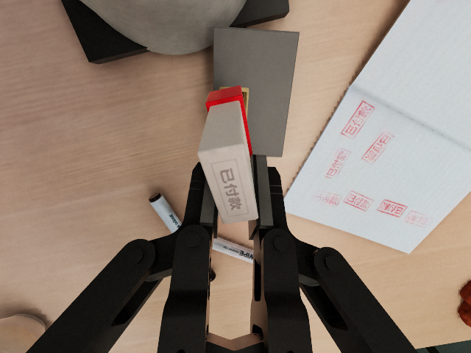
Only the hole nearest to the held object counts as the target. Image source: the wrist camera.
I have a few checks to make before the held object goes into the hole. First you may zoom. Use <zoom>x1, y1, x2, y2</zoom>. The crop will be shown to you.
<zoom>110, 30, 310, 230</zoom>
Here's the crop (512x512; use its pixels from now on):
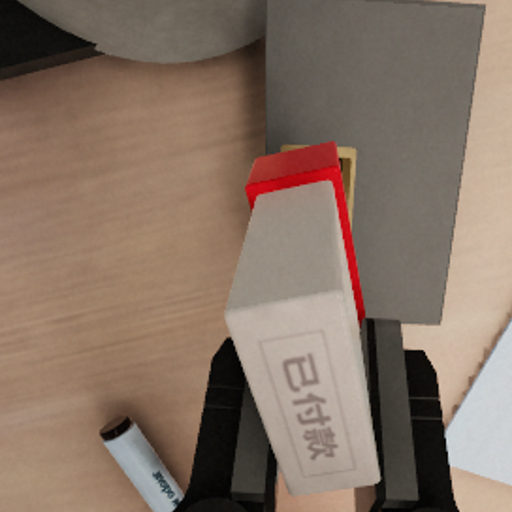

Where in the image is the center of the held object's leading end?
(312, 231)

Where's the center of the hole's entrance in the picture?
(316, 225)

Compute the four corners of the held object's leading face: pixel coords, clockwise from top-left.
(253, 157), (335, 139), (362, 293), (293, 305)

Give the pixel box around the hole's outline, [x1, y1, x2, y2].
[283, 154, 351, 288]

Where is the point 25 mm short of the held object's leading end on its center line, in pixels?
(312, 277)

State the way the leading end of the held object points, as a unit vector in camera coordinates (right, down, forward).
[-0.01, -0.60, 0.80]

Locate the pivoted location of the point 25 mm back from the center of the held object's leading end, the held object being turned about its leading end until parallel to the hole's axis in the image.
(316, 247)

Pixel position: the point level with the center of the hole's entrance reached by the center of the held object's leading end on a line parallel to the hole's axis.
(309, 215)

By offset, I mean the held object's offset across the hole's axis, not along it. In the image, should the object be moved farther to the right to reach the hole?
Yes

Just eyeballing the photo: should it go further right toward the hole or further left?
It should go further right.

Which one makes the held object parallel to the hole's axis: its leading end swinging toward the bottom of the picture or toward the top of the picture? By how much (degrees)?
14 deg down

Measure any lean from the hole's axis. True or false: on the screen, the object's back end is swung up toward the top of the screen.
False

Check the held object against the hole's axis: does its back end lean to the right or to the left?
left

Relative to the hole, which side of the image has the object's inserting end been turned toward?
Right

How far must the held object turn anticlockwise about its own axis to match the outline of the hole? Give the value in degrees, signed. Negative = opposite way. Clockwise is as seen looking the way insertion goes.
-14

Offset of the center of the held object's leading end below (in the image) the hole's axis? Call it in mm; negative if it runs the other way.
-2.8

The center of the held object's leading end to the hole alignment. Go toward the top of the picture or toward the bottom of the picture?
down
